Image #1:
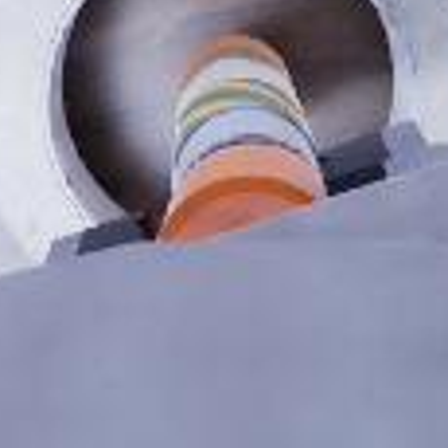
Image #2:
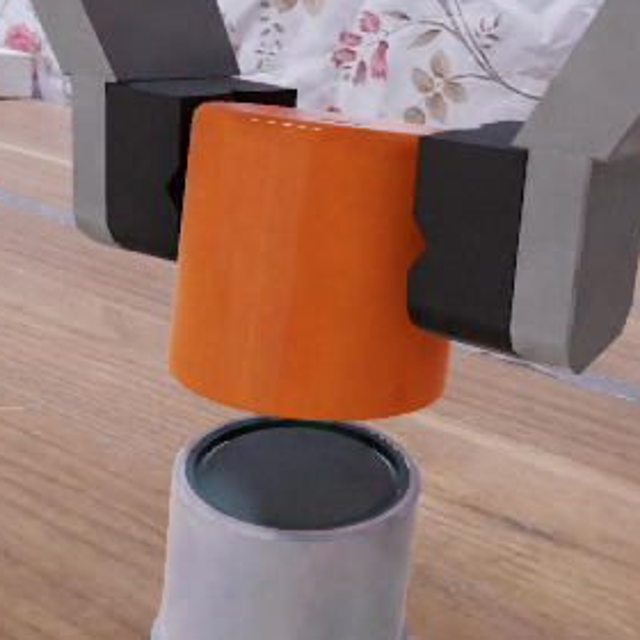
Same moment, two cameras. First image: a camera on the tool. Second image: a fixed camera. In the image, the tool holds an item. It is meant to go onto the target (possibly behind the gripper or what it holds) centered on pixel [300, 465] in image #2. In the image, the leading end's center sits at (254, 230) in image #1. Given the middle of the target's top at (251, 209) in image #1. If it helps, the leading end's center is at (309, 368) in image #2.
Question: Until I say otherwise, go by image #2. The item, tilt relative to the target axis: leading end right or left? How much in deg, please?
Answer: 1 deg left

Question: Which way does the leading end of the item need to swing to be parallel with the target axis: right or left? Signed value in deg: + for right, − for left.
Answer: +1

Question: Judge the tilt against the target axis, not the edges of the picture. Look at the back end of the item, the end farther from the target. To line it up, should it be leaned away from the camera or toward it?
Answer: Toward it

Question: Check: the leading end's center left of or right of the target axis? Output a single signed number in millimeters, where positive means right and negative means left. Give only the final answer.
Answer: -0.1

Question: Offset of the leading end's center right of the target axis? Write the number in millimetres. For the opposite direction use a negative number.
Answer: -0.1

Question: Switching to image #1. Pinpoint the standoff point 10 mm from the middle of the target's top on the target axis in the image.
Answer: (253, 228)

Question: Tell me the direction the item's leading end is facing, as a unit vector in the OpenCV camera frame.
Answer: [0.03, -0.30, 0.95]

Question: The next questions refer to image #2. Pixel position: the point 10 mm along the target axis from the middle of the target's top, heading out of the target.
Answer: (310, 372)

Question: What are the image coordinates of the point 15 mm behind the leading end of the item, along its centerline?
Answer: (327, 216)

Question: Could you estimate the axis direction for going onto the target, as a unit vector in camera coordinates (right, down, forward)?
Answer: [-0.13, 0.97, 0.21]

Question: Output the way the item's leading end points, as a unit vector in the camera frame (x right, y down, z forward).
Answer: [-0.13, 0.98, 0.12]

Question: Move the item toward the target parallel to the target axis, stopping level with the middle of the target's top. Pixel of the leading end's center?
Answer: (299, 466)

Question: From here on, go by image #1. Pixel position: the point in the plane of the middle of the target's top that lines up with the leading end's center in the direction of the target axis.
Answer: (251, 209)
